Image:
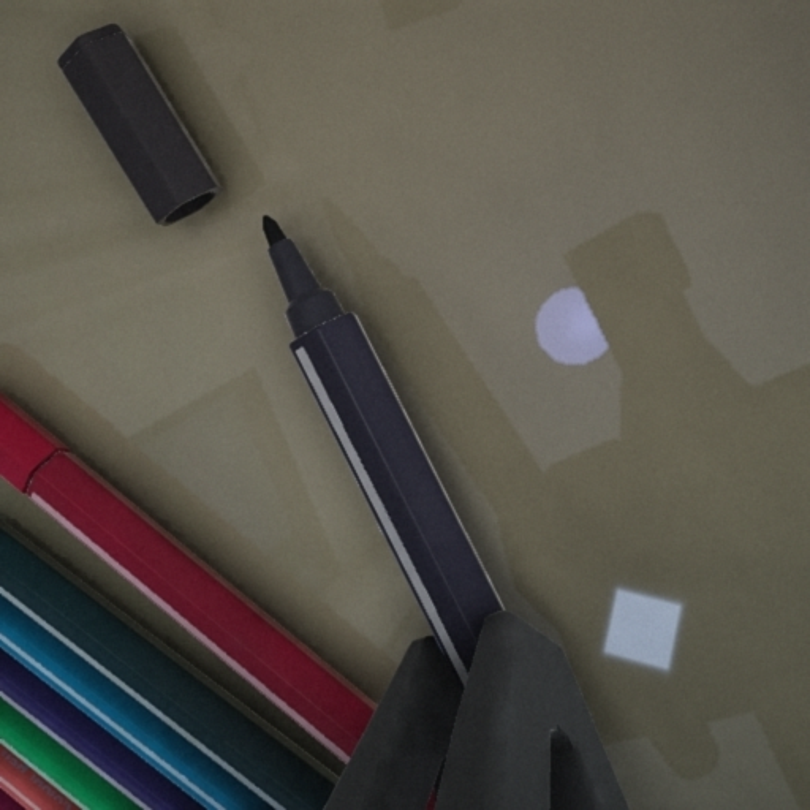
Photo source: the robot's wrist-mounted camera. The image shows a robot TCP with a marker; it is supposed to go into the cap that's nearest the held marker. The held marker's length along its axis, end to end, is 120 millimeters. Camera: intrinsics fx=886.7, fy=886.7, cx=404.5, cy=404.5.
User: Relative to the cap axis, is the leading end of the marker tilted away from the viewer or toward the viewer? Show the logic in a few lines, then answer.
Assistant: If it were straight, the marker would be seen about 81° from end-on
It's seen about 75° from end-on
Its back end leans 81 - 75 = 6° toward the viewer, so its leading end points away from the viewer
Final answer: away
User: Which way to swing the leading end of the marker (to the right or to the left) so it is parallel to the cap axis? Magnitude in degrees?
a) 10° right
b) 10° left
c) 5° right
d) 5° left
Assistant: d
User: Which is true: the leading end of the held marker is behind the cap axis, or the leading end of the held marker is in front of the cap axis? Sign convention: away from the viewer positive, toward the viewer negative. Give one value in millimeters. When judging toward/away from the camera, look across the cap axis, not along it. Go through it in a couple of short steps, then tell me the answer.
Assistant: Leading end at (264, 214), cap at (190, 207)
Gap along the axis ≈ 7.6 mm
Pushed straight in, it lands at (234, 165)
Its miss has a component of 13.7 px toward the viewer
Scale that way ≈ 1.58 px/mm
Offset = 13.7 / 1.58 = 8.7 mm
Final answer: -8.7
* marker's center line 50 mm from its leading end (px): (429, 540)
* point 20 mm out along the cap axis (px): (263, 325)
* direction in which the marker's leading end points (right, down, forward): [-0.45, -0.89, 0.01]
